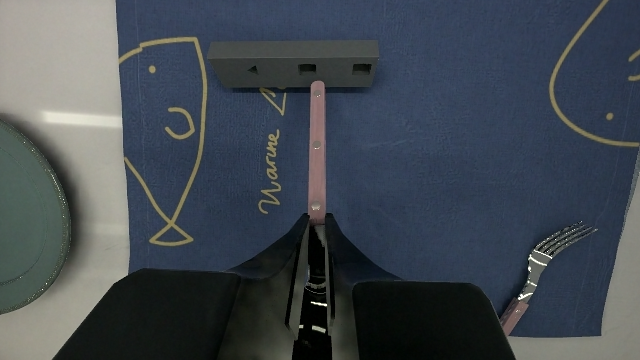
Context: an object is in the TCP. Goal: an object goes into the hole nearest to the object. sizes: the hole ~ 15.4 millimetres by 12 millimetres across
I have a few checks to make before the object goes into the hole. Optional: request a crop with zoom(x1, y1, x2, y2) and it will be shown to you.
zoom(270, 30, 370, 130)
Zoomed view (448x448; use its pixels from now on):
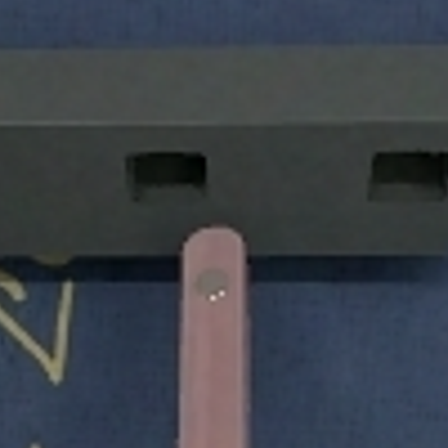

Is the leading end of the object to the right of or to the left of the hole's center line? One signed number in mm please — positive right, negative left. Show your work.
Leading end at (216, 240), hole at (167, 179)
Gap along the axis ≈ 14.3 mm
Pushed straight in, it lands at (217, 182)
Its miss has a component of 50.4 px right
Scale that way ≈ 5.21 px/mm
Offset = 50.4 / 5.21 = 9.7 mm
Final answer: 9.7

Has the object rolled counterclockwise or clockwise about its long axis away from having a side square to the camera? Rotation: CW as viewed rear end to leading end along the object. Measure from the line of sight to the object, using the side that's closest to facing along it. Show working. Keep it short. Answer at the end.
Across its leading end, its midline runs from (194, 242) to (237, 238)
Square to the camera, that would run from (194, 239) to (237, 240)
So it's rolled about 8° counterclockwise
Final answer: counterclockwise

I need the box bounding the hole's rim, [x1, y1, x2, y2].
[123, 152, 208, 204]

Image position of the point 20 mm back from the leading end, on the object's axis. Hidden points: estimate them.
(214, 329)

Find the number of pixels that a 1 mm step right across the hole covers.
5.2

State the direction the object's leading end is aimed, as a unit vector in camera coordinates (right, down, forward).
[0.01, -0.95, 0.31]

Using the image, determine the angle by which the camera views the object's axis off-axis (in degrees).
47

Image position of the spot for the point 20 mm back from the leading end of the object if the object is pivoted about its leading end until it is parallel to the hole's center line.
(213, 327)
